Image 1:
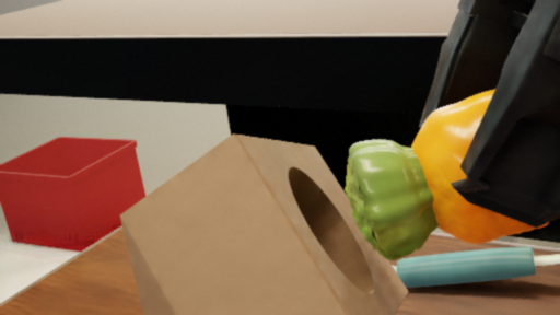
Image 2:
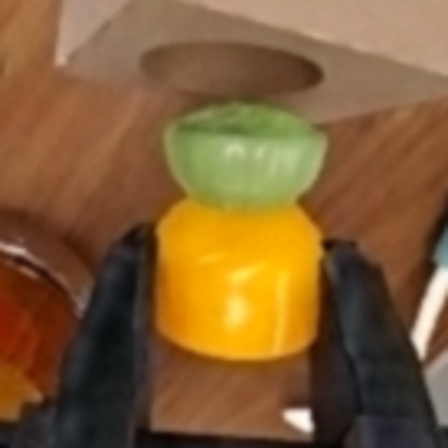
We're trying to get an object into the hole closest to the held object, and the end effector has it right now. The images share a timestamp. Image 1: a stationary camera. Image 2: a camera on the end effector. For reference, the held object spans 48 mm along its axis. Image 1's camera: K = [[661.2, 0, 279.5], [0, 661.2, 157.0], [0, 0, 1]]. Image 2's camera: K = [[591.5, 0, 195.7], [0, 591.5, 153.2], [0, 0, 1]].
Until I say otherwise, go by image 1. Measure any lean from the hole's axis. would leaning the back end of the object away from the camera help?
no

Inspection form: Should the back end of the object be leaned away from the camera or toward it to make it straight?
The back end should be leaned 9° toward the camera.

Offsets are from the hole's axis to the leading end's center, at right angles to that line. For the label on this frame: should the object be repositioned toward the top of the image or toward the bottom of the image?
Bottom

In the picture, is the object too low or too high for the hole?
It's too high in the picture.

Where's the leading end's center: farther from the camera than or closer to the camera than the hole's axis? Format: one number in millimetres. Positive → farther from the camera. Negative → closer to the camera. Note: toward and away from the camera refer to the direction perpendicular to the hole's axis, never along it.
4

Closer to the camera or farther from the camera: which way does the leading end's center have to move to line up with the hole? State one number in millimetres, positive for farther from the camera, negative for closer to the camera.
-4

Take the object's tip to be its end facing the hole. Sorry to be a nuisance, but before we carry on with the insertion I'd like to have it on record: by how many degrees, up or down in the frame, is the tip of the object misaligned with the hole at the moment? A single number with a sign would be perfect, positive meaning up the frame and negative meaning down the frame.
+18°
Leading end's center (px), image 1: [349, 206]
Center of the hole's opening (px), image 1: [332, 228]
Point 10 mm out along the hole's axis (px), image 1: [364, 208]
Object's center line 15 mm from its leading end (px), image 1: [405, 191]
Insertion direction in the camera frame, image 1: [-0.80, 0.55, 0.23]
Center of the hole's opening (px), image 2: [229, 73]
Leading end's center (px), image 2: [250, 103]
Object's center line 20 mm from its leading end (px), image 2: [242, 198]
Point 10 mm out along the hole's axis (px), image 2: [225, 120]
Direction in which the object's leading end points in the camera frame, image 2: [0.07, -0.98, -0.20]
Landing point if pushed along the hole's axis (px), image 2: [252, 74]
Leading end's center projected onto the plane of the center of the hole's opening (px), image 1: [330, 219]

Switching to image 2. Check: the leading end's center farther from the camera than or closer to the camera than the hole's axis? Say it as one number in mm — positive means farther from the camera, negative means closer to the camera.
0
